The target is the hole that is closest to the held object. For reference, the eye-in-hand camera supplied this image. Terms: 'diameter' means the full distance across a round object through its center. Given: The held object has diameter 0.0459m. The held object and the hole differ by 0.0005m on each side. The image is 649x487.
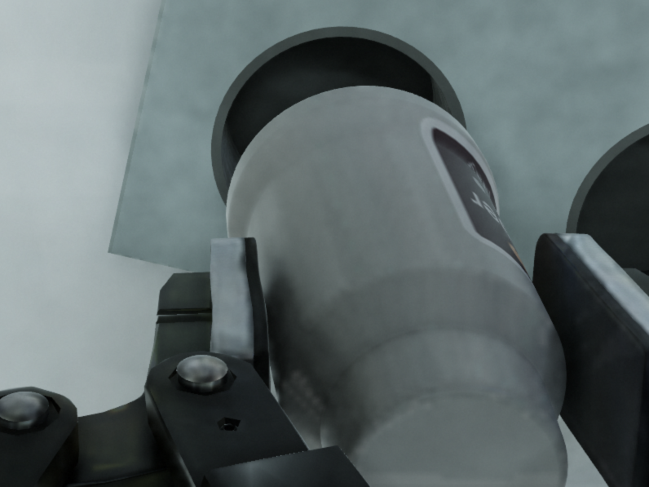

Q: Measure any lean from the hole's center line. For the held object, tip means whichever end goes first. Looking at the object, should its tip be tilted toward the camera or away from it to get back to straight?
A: away
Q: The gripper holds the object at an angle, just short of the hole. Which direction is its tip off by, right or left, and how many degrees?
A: Left, 3 degrees
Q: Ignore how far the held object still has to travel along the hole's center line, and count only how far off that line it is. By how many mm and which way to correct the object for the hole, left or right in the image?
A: 1.2 mm left
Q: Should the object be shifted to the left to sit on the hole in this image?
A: Yes
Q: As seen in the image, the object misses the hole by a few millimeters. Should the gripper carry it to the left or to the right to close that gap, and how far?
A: To the left, 1.2 mm
